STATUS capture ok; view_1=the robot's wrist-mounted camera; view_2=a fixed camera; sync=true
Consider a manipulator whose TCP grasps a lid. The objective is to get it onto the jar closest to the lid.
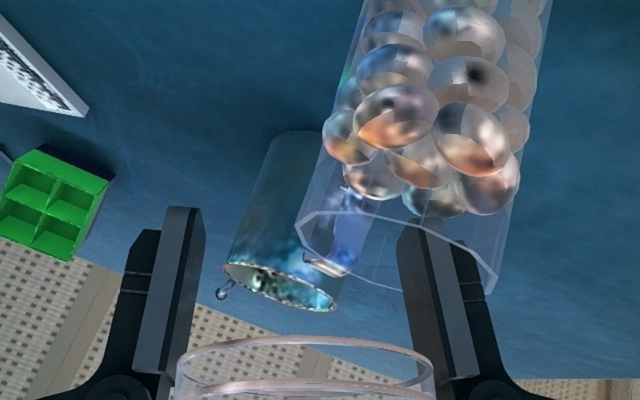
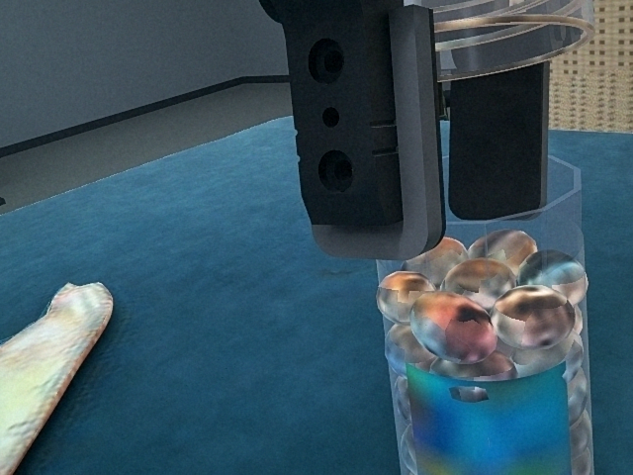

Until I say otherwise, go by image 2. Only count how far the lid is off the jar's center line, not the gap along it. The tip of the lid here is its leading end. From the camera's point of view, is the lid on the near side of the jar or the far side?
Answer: The near side.

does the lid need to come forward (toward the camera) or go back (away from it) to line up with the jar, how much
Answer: back, 11.0 mm

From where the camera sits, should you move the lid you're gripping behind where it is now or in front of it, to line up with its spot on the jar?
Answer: Behind

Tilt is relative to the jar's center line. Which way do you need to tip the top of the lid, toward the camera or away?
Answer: toward

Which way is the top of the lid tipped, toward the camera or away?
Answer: away

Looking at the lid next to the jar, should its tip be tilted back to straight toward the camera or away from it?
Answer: Its tip should be tilted back away from the camera.

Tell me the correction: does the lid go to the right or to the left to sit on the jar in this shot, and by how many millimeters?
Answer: To the right, 3.5 millimeters

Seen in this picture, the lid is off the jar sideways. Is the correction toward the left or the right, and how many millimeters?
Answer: Toward the right, 3.5 mm
